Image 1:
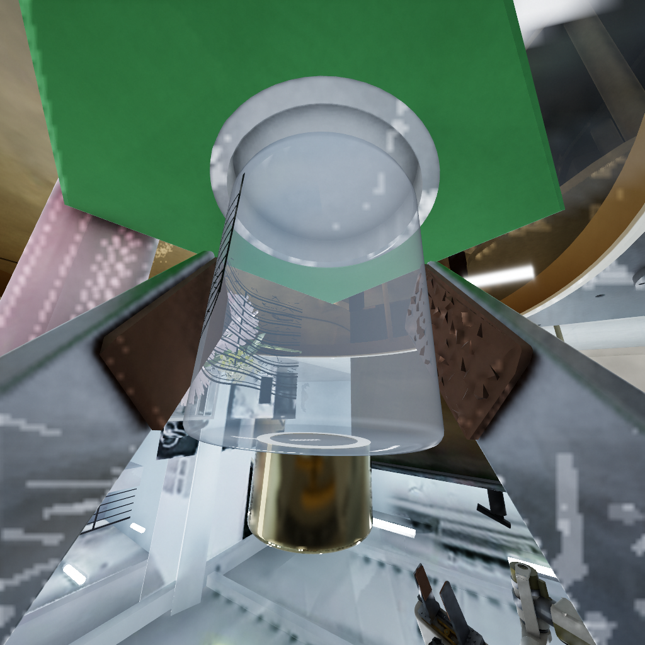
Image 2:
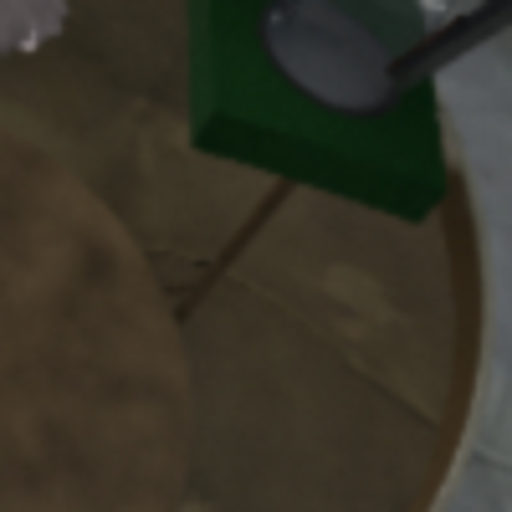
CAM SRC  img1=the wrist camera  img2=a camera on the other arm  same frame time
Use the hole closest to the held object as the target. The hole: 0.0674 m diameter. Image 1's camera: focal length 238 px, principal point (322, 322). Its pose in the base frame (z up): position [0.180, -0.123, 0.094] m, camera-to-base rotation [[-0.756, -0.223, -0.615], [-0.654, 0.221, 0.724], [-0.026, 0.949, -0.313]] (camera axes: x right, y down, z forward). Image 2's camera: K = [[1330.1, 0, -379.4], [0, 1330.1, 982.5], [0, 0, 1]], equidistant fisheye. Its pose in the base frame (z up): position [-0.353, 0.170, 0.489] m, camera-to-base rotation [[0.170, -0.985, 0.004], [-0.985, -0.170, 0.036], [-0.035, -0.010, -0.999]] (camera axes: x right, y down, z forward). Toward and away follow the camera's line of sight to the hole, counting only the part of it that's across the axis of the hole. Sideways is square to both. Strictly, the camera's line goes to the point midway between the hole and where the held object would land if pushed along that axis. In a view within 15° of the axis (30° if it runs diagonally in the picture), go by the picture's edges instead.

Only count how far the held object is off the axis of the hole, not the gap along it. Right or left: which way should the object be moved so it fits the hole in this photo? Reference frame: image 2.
right
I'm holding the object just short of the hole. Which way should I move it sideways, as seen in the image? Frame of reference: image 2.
Right.
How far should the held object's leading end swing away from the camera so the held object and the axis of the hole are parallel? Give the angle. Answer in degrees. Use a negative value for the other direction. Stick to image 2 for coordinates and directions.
+1
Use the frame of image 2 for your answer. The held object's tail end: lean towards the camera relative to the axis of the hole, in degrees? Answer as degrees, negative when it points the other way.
-1
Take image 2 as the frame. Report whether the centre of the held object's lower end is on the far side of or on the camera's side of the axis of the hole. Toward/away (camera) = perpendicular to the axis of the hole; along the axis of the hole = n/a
camera's side
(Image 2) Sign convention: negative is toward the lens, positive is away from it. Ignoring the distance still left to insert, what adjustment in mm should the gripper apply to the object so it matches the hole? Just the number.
3.4
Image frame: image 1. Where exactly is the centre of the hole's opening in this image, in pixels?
(324, 211)
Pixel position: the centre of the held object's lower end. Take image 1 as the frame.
(323, 220)
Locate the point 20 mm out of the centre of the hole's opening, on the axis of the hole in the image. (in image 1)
(322, 258)
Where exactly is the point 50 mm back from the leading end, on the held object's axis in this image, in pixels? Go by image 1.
(318, 348)
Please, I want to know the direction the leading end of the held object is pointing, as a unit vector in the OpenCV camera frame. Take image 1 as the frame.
[0.04, -0.94, 0.33]
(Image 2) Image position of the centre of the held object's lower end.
(327, 56)
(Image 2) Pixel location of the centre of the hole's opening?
(331, 55)
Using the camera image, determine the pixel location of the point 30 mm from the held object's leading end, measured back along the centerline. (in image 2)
(352, 19)
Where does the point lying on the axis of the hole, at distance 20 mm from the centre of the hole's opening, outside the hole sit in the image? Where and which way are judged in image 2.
(348, 31)
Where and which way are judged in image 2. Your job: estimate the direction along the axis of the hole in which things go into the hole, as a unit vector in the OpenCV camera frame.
[0.03, 0.01, 1.00]
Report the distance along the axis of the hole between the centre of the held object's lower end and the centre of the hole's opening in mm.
0.9 mm
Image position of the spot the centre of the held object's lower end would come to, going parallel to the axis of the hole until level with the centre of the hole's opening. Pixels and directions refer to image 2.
(326, 57)
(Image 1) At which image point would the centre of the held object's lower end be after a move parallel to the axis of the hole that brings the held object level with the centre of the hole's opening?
(323, 218)
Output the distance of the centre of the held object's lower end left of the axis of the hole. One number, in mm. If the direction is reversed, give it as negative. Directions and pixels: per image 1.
0.0
